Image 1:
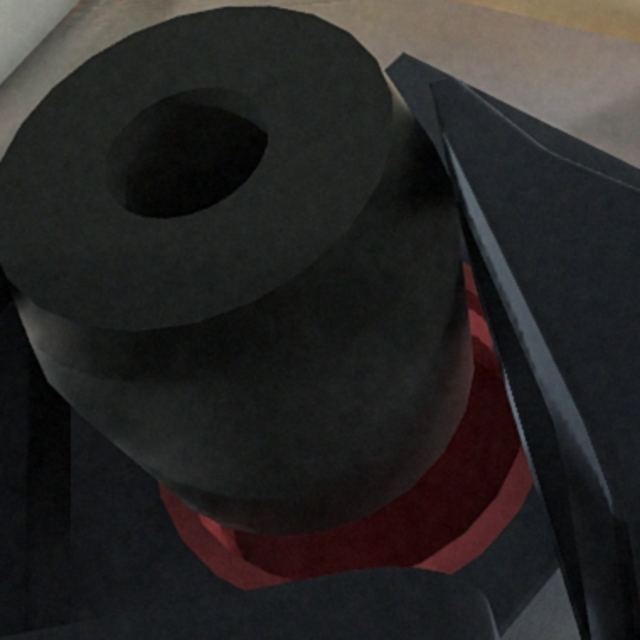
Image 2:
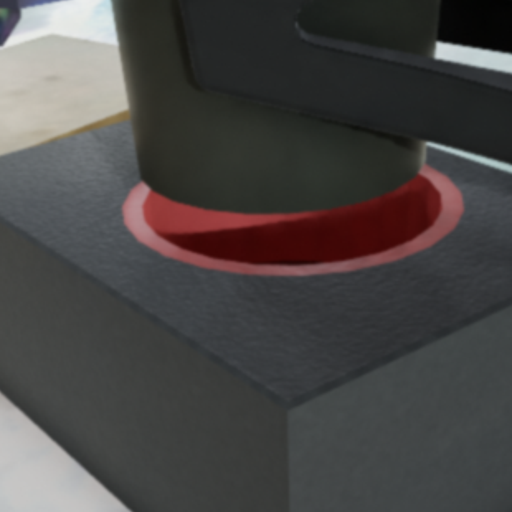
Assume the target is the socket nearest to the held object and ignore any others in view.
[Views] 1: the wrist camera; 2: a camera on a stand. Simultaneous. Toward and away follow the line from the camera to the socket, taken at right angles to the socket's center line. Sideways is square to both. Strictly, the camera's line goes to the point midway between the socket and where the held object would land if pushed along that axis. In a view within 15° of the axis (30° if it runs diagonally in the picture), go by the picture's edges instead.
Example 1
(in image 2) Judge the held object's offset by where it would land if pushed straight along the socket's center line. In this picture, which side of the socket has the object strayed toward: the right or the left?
It has strayed toward the left.
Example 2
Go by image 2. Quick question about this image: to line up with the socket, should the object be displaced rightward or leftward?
It should be displaced rightward.
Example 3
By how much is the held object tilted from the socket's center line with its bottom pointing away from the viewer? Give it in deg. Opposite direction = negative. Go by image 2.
0
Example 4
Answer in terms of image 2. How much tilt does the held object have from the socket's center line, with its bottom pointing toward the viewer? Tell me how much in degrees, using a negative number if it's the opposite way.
0
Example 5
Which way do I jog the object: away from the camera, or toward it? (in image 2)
away
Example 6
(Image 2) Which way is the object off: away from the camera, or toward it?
toward
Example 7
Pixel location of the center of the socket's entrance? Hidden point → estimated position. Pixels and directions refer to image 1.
x=344, y=405
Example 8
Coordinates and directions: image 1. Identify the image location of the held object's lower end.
x=301, y=370
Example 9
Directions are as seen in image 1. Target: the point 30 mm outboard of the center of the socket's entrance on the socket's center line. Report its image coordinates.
x=287, y=293
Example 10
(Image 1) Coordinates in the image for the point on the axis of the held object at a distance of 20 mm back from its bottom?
x=259, y=290
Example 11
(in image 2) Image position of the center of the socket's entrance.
x=289, y=199
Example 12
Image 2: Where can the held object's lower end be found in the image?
x=279, y=157
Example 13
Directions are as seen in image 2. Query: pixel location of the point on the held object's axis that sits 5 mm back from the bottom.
x=278, y=129
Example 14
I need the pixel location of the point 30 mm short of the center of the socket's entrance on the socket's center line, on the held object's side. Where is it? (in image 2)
x=287, y=30
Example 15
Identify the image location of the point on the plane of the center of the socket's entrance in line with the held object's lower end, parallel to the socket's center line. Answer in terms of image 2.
x=280, y=208
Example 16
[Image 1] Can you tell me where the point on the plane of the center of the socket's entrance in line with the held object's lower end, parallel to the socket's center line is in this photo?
x=318, y=401
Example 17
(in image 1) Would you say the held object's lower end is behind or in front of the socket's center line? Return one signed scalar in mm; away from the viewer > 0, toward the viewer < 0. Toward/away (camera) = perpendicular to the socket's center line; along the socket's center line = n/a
3
